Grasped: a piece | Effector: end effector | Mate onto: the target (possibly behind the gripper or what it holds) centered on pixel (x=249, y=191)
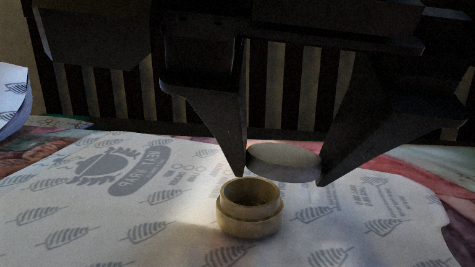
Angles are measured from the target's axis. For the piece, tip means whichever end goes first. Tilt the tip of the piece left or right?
Right
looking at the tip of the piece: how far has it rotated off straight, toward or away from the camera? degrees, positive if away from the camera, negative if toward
-8°
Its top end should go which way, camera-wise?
Toward the camera.
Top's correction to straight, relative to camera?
8° toward the camera.
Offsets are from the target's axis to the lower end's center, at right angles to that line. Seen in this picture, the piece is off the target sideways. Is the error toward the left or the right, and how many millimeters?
Toward the right, 16.7 mm
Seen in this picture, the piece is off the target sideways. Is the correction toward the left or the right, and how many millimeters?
Toward the left, 16.7 mm
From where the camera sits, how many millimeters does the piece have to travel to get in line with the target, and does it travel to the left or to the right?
16.7 mm, to the left
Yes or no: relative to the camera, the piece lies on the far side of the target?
No
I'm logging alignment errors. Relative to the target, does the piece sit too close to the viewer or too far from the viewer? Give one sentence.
It sits too close to the viewer.
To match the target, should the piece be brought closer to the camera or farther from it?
Farther
